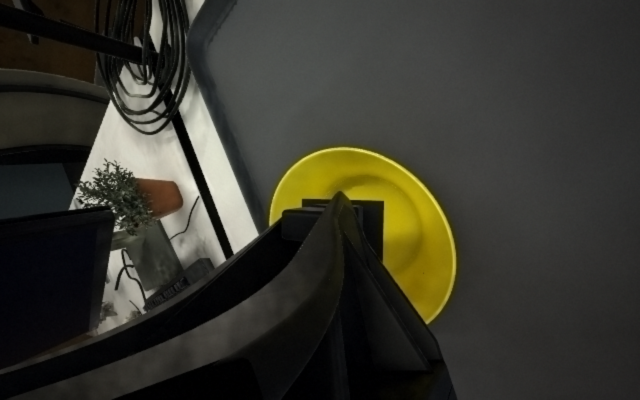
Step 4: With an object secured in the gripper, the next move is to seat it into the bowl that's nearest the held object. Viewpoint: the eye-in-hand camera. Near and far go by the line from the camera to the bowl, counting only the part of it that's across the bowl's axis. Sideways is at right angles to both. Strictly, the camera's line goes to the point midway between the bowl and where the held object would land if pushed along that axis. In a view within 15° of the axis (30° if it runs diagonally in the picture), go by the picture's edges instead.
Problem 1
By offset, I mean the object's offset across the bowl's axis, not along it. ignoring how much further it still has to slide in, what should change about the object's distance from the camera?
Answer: make it farther
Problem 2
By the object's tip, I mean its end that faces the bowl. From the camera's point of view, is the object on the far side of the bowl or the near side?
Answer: The near side
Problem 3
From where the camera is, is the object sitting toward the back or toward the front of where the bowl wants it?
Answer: front
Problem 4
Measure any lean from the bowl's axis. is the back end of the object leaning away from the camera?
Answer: no
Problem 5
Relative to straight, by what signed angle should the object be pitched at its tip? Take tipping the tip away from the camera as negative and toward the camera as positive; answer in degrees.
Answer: +12°
